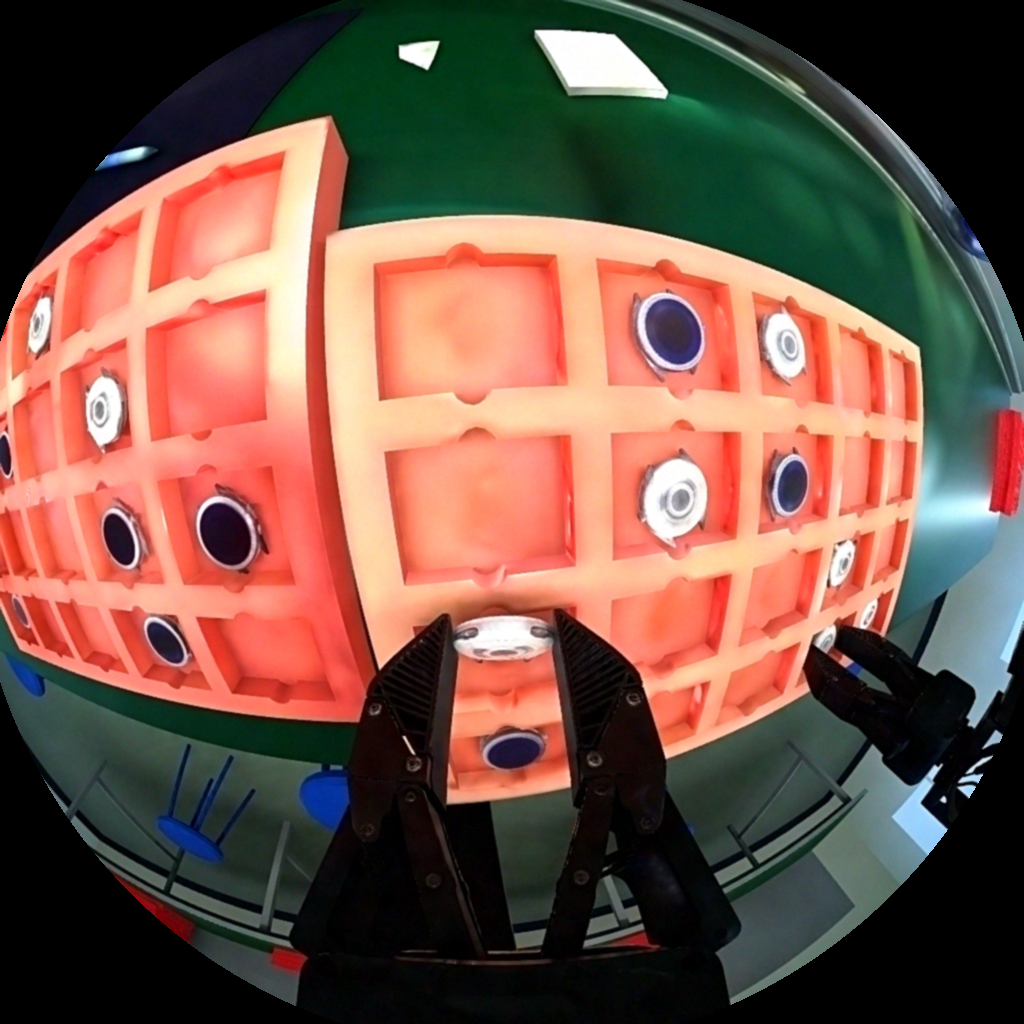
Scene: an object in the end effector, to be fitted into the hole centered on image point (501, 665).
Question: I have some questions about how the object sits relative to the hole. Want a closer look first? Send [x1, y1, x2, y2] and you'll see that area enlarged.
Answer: [300, 360, 700, 760]
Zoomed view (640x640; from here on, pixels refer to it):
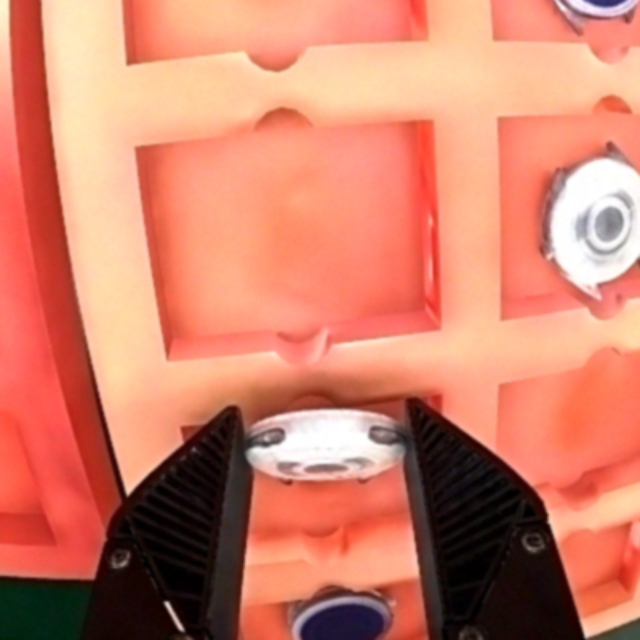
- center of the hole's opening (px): x=321, y=489
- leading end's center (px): x=325, y=431
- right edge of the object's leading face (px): x=404, y=427
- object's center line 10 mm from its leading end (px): x=326, y=468
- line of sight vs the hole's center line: 39°
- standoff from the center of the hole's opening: 18 mm
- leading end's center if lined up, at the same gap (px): x=330, y=526
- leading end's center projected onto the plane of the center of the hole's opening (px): x=316, y=398
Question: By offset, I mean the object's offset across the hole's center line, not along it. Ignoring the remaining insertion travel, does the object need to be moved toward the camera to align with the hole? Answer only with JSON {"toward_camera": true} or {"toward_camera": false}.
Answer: {"toward_camera": false}
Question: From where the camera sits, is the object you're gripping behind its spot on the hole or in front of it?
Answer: In front
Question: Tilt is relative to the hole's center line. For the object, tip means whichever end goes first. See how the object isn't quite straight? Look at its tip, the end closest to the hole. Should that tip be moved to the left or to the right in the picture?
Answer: Left
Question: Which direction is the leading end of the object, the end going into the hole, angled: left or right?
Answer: right
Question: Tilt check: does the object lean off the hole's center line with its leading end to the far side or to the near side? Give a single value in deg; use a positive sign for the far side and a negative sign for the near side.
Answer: -38
